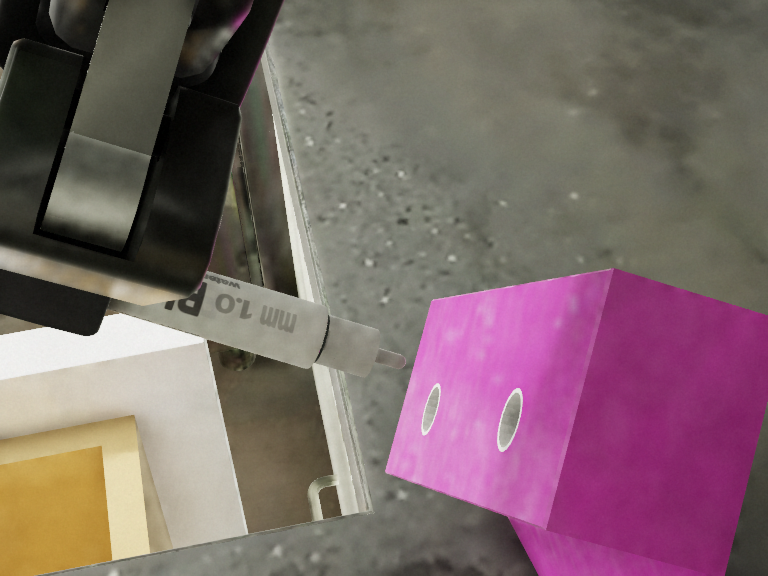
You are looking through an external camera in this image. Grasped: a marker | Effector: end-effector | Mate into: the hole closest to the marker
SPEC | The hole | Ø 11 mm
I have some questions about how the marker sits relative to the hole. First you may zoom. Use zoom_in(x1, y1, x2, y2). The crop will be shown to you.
zoom_in(210, 150, 630, 570)
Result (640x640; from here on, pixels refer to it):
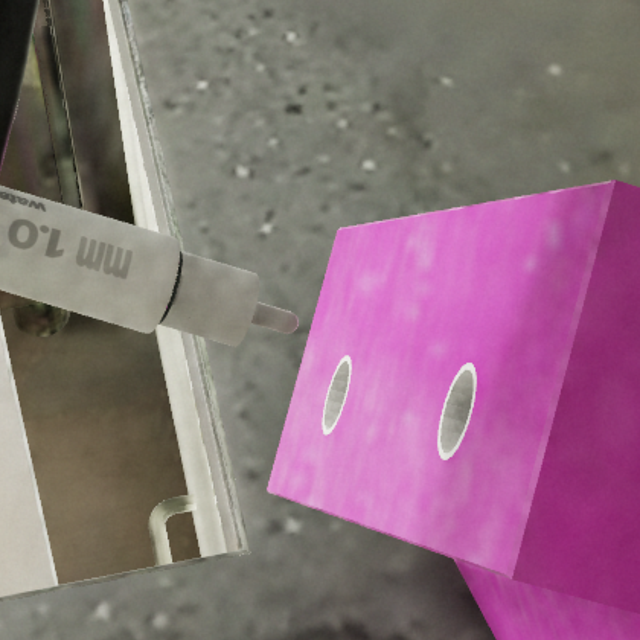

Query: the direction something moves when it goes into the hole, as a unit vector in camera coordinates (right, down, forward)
[0.94, 0.28, 0.18]

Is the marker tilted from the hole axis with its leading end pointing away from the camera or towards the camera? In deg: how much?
4° away

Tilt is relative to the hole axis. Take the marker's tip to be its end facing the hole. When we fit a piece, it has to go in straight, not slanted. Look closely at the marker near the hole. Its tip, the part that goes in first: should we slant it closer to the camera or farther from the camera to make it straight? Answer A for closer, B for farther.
A

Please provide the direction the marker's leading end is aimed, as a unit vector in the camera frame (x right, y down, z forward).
[0.92, 0.29, 0.26]

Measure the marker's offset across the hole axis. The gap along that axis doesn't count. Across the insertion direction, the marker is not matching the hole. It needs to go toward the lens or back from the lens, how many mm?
Back from the lens, 8.3 mm.

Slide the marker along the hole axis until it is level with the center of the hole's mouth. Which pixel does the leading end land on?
(485, 379)

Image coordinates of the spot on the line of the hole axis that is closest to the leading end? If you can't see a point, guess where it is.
(273, 359)

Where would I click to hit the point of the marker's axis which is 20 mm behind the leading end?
(144, 280)

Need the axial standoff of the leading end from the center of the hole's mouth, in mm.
24.8

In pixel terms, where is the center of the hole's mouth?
(456, 411)

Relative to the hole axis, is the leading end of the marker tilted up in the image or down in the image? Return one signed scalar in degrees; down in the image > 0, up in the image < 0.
1
